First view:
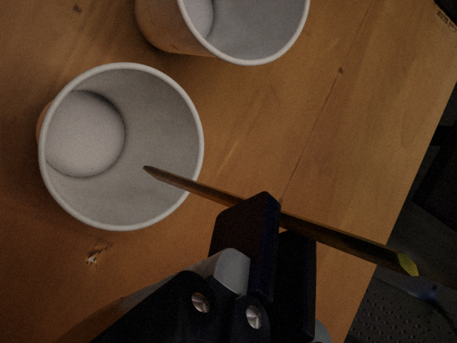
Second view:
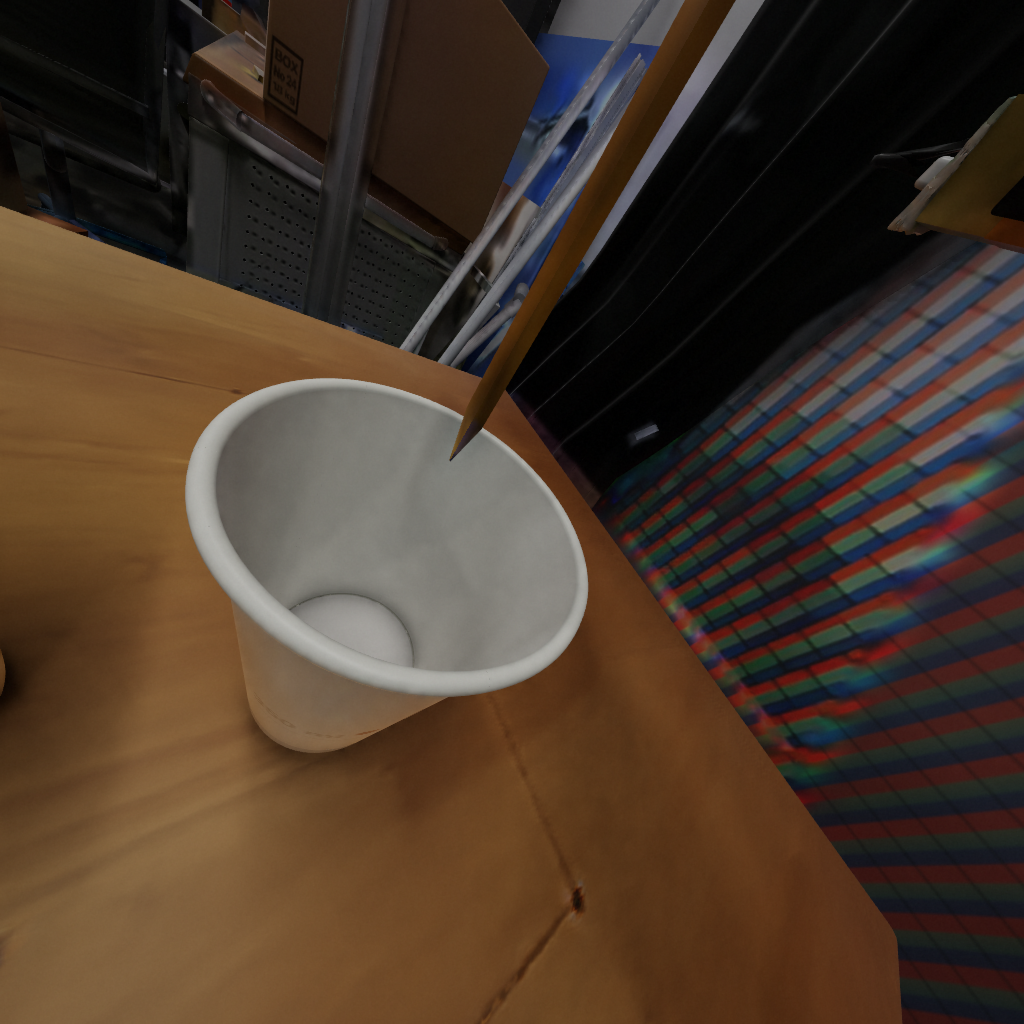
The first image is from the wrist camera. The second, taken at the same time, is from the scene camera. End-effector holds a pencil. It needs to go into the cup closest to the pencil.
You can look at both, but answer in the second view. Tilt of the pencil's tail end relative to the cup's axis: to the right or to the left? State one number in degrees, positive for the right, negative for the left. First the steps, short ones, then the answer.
Leading end at [449, 460]
50 mm back along its center line: [561, 262]
If it were straight, that would be at [563, 264]
The difference has a component of 3.1 px to the left
At about 5.61 px/mm, that's 3.1 / 5.61 = 0.6 mm
Its tail end leans asin(0.6 / 50) = 1° that way, so its leading end points to the right
So: -1
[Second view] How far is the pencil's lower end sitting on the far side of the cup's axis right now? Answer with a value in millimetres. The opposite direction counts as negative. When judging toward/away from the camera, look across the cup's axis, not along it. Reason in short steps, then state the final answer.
The second view: leading end at [449, 460], cup at [443, 493]
The first view: leading end at [143, 168], cup at [128, 149]
Let g be the gap along the axis, d the offset away from the second view's camera, and s the offset to the right in the second view
s ≈ -2.9 mm
In the second view it looks 8.5 mm out along the axis: 0.79 g + 0.61 d + 0.01 s = 8.5
In the first view it looks 7.5 mm across the axis (down is positive): 0.76 d + 0.65 s = 7.5
Solving: g = 1.3 mm, d = 12.3 mm
So: 12.3
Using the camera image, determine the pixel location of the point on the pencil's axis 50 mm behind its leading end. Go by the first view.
[182, 183]
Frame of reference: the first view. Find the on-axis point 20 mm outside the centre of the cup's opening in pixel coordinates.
[141, 153]
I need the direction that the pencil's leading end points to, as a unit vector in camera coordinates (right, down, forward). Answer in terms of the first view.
[-0.50, -0.13, 0.86]
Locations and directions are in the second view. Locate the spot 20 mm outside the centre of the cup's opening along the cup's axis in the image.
[483, 429]
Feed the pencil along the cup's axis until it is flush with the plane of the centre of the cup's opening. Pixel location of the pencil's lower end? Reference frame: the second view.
[448, 463]
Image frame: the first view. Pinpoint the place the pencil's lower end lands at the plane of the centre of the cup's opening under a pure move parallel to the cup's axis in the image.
[142, 168]
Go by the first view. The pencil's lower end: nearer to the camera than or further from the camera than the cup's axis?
Further
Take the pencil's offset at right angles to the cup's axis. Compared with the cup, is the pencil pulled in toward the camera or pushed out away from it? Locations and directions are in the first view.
Pushed out
